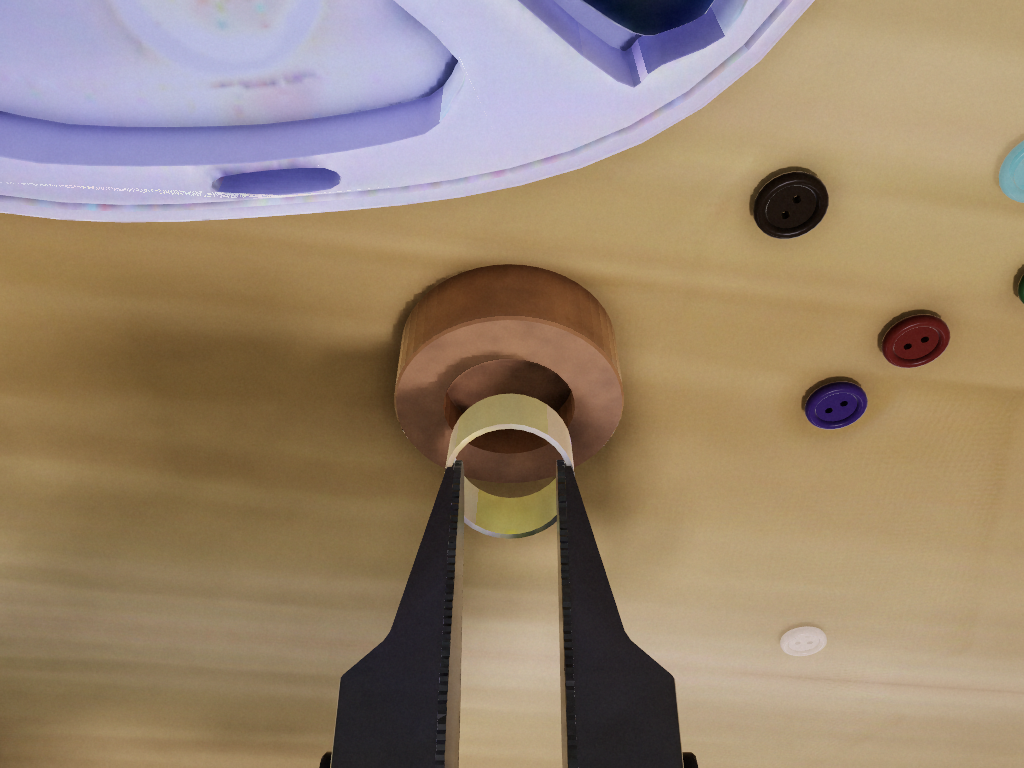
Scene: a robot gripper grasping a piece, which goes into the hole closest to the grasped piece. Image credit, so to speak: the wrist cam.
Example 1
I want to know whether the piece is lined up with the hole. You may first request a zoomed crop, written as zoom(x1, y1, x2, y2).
zoom(390, 290, 640, 540)
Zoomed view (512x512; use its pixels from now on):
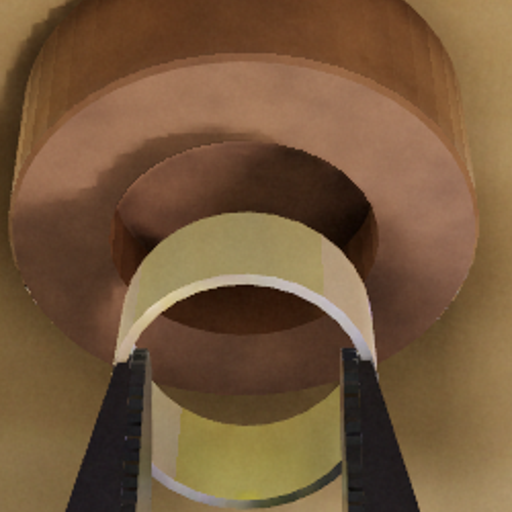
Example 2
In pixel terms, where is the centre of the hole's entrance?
[244, 243]
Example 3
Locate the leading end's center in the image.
[246, 326]
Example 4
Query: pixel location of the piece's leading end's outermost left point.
[121, 326]
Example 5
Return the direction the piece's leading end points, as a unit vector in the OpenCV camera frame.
[0.01, -0.39, 0.92]
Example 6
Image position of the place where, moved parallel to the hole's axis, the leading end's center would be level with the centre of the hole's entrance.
[246, 239]
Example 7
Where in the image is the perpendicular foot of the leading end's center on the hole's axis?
[244, 330]
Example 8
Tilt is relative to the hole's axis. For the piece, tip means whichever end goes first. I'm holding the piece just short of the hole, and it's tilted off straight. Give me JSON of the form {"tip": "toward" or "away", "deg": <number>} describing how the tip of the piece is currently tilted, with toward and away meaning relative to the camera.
{"tip": "away", "deg": 19}
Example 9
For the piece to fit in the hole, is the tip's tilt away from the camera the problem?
Yes
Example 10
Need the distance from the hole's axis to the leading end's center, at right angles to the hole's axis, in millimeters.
0 mm
